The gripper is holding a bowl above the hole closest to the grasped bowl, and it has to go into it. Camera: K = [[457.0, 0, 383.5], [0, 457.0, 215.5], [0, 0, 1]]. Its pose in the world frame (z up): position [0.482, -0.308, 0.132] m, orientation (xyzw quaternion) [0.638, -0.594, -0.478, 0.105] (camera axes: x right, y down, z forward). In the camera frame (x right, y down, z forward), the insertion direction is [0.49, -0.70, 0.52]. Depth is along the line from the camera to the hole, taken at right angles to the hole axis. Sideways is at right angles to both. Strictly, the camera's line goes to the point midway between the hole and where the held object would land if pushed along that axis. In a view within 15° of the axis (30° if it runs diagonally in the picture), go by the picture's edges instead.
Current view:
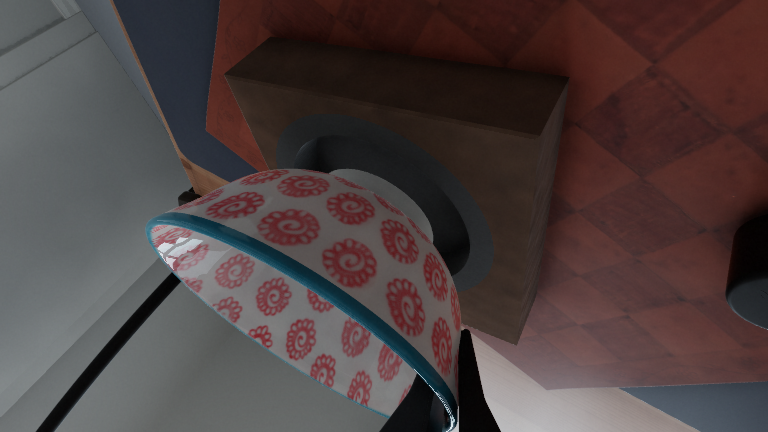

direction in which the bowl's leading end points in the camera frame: [0.48, -0.73, 0.48]
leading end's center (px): (377, 213)

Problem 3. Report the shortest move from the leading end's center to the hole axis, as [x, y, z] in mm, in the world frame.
[-8.0, 4.5, 0.0]
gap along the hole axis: 4 mm
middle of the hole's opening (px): (376, 215)
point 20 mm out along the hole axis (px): (352, 250)

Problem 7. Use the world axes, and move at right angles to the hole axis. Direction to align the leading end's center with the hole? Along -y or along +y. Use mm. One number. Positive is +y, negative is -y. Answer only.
4

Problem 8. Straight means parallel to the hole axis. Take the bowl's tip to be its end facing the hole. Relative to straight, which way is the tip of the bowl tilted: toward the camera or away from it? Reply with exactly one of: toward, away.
toward

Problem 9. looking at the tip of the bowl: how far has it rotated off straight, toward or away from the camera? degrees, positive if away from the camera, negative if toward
-3°

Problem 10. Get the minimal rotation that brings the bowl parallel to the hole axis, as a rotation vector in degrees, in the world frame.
[0, 3, 0]

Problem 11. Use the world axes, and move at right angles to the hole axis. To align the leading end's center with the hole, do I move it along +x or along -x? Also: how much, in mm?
-x, 8 mm
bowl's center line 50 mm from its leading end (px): (307, 317)

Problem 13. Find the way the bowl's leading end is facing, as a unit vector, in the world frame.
[0.05, 0.00, -1.00]
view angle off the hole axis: 59°

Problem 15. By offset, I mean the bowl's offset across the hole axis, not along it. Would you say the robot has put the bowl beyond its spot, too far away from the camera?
No

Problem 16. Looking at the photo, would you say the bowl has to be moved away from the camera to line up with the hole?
Yes
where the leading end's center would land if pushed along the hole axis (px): (382, 205)
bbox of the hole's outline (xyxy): [294, 135, 469, 280]
